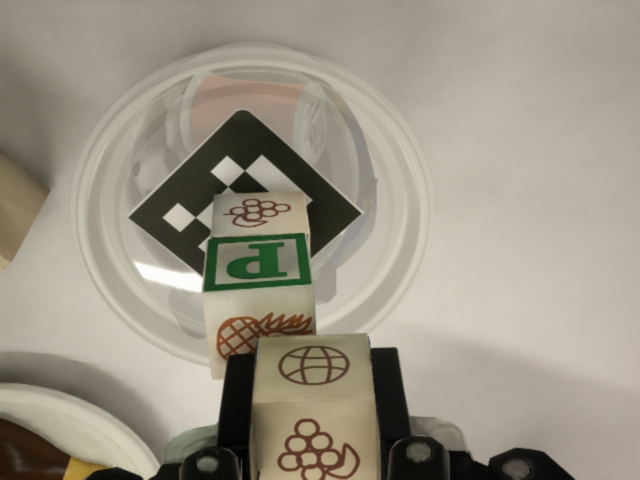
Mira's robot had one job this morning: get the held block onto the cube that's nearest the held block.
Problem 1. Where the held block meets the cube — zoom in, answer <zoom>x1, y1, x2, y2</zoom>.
<zoom>130, 160, 450, 480</zoom>
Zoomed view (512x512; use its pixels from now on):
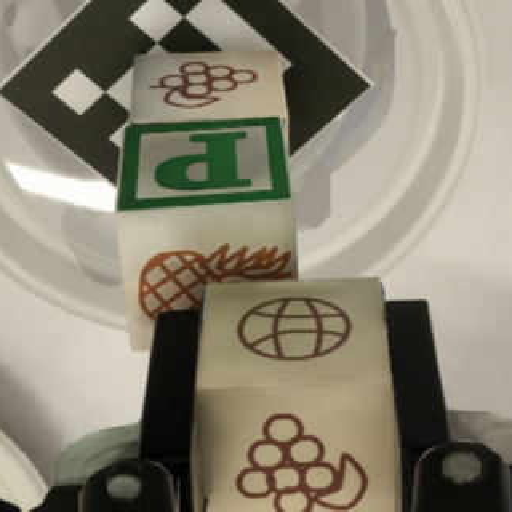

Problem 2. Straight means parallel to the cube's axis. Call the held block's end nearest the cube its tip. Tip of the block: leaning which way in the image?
Right

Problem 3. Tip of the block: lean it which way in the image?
Left

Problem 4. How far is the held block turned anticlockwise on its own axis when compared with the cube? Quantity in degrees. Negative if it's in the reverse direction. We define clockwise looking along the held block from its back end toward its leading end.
0

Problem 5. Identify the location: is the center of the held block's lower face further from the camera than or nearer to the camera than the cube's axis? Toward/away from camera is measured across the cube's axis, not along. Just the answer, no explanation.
further

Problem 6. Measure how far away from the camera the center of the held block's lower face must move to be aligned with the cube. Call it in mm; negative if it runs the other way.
-13.2

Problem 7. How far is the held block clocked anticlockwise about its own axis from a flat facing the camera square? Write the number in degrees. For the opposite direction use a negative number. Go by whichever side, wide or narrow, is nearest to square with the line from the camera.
1

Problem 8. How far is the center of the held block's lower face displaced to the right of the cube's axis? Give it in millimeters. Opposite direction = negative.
13.4

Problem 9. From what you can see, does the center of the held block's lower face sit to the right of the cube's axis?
yes

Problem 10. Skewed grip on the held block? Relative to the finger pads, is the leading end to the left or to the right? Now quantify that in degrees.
0°

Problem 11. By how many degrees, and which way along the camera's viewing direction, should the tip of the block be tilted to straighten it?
5° toward the camera
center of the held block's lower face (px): (296, 353)
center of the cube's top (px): (210, 279)
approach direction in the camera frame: [-0.08, -0.48, 0.87]
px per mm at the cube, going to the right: 6.0
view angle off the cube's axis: 36°
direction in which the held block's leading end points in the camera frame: [-0.02, -0.40, 0.92]
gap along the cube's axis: 5.0 mm
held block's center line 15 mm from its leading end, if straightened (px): (303, 413)
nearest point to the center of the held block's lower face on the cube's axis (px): (211, 297)
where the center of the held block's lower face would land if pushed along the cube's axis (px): (293, 334)
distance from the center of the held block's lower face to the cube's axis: 18.8 mm
